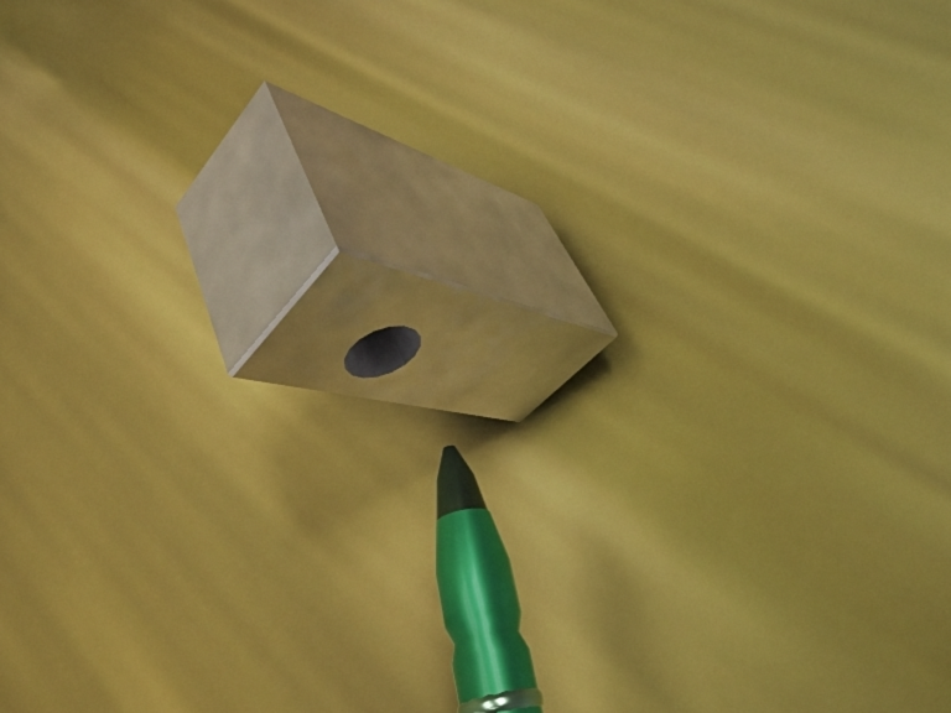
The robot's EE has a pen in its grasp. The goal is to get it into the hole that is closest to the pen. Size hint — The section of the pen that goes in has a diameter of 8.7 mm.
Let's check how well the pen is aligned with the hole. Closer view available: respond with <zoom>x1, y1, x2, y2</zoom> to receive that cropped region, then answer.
<zoom>190, 230, 660, 700</zoom>
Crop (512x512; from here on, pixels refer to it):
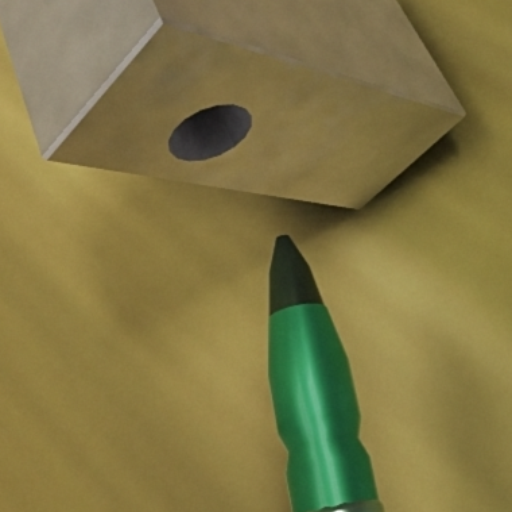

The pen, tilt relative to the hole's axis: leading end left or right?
Right

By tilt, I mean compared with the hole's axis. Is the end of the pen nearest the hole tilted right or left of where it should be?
right

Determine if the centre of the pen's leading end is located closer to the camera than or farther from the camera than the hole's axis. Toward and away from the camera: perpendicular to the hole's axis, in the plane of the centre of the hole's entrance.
Farther

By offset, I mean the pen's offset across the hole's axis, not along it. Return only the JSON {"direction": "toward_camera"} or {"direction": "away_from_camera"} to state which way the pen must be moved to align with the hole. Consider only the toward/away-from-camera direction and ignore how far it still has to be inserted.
{"direction": "toward_camera"}

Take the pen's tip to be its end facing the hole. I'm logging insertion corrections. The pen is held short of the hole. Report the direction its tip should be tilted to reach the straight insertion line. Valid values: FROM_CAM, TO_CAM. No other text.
FROM_CAM
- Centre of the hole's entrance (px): [210, 133]
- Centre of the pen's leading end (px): [282, 237]
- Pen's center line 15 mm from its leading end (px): [308, 368]
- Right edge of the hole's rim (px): [251, 115]
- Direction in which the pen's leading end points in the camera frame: [-0.20, -0.87, 0.45]
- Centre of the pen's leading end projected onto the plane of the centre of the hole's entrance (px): [235, 132]
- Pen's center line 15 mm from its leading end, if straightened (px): [336, 356]
